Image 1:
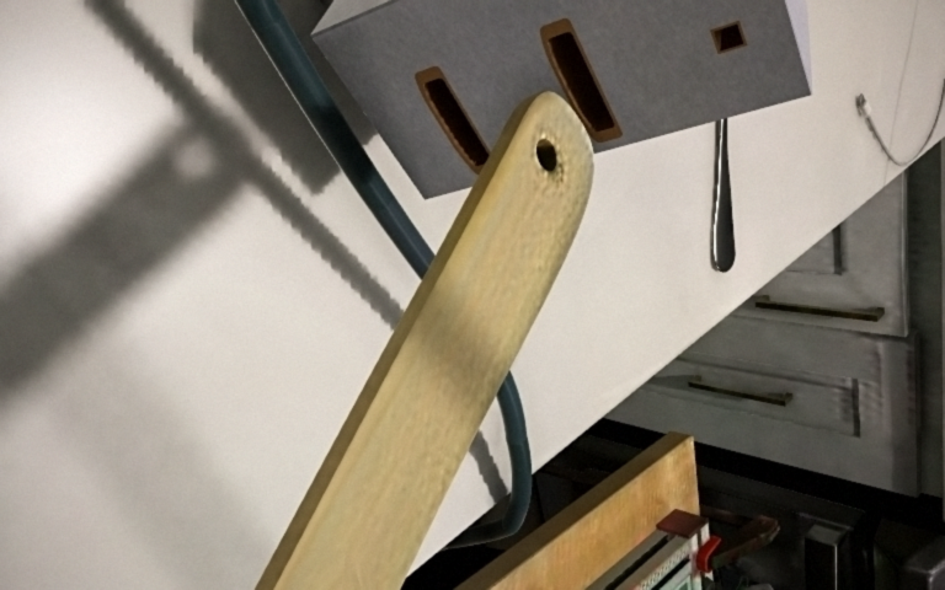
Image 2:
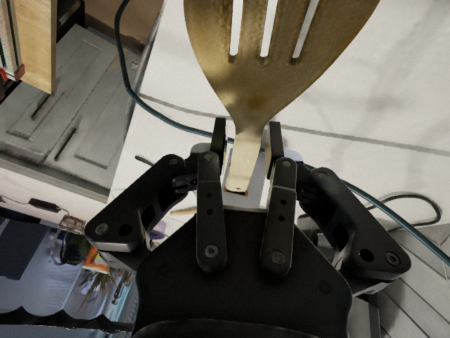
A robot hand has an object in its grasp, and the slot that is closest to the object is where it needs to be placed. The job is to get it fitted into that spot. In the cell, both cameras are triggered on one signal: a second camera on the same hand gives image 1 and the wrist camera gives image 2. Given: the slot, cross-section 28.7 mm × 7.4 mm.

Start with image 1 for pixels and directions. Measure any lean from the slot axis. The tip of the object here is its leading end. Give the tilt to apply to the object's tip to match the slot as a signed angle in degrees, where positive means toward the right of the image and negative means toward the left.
-8°
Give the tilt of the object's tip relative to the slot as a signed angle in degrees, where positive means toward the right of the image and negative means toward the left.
+8°
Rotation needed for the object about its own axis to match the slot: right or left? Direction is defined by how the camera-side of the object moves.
right
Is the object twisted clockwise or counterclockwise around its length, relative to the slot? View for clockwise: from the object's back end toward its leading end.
counterclockwise
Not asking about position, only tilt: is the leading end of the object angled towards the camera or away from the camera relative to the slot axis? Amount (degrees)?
towards, 5°
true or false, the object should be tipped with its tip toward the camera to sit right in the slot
false
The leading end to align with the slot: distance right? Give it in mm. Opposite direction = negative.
1
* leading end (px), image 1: (569, 118)
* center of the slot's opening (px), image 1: (580, 85)
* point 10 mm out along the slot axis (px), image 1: (574, 109)
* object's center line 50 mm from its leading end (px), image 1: (492, 274)
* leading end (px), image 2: (235, 189)
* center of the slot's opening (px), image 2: (235, 190)
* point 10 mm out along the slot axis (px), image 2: (235, 190)
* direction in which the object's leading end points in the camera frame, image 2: [0.00, 0.31, 0.95]
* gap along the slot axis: 14 mm
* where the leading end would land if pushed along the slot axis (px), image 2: (235, 190)
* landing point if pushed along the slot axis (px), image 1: (577, 86)
